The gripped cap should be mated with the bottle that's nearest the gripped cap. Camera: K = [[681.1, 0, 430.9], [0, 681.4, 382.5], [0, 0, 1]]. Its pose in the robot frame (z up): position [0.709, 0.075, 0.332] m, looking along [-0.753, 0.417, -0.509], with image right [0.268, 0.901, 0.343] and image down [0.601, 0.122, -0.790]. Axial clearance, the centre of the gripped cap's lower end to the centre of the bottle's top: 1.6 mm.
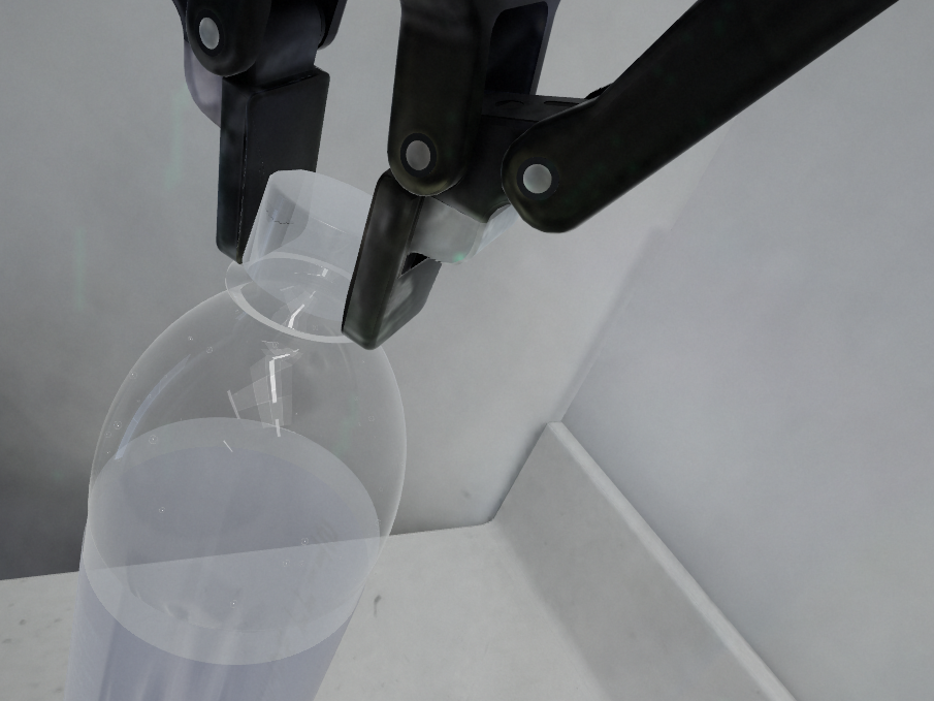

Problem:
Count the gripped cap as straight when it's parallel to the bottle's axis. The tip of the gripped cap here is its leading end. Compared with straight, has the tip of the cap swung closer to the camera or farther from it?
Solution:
closer
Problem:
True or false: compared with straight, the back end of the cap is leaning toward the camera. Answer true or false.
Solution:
false
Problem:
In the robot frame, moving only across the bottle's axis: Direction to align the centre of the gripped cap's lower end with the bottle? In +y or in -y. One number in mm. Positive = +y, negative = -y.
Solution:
-0.6
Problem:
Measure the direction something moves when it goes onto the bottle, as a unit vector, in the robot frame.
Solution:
[0.00, 0.00, -1.00]
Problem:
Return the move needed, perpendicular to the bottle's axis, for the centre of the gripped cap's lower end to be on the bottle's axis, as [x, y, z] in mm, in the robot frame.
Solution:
[0.5, -0.6, 0.0]
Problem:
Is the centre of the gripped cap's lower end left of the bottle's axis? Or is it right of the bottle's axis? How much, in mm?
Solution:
right, 0.4 mm
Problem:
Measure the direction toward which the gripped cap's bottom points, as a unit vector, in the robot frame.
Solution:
[0.02, -0.09, -1.00]
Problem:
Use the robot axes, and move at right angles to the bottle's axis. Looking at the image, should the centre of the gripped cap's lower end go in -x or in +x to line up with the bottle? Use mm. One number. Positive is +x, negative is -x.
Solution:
0.5
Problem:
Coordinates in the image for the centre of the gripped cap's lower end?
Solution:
(313, 281)
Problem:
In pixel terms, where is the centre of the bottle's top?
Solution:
(309, 289)
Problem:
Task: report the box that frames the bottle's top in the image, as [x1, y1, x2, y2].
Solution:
[226, 249, 386, 335]
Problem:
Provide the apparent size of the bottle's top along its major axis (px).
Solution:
165 px
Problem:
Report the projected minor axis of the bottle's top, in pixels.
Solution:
73 px
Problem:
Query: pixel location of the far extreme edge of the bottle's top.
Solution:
(318, 257)
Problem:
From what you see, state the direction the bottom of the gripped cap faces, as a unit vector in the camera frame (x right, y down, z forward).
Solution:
[-0.42, 0.79, 0.45]
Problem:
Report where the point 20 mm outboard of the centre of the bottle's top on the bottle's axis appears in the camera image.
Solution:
(335, 199)
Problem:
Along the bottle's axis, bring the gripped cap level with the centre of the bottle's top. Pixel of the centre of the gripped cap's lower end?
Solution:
(311, 288)
